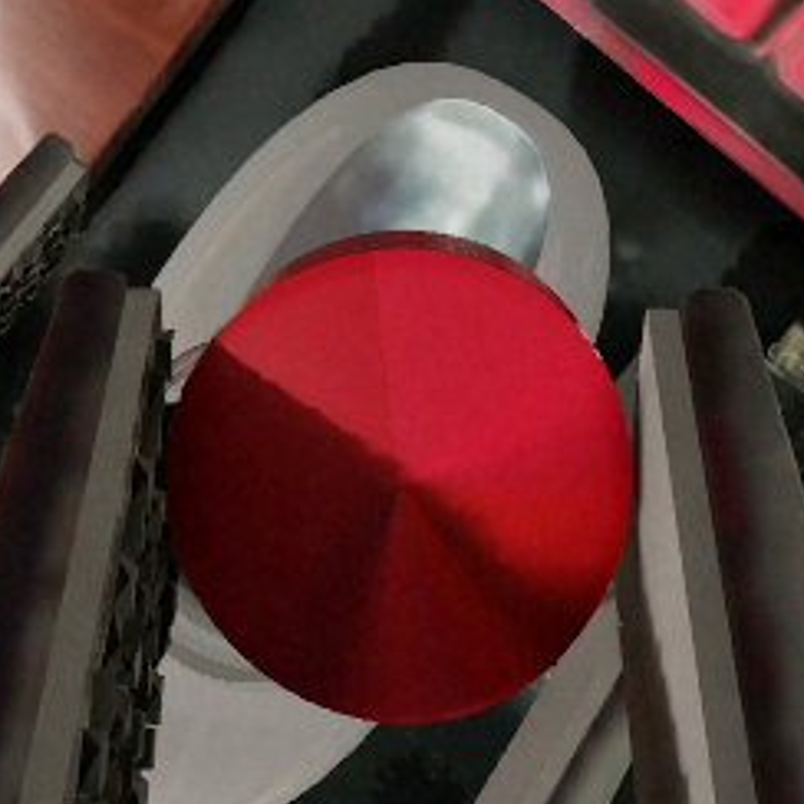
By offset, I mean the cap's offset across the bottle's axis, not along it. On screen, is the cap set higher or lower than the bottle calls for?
higher

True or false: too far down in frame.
False

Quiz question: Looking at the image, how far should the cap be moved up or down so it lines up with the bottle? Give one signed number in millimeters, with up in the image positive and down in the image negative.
-7.7 mm

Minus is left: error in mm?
11.0 mm
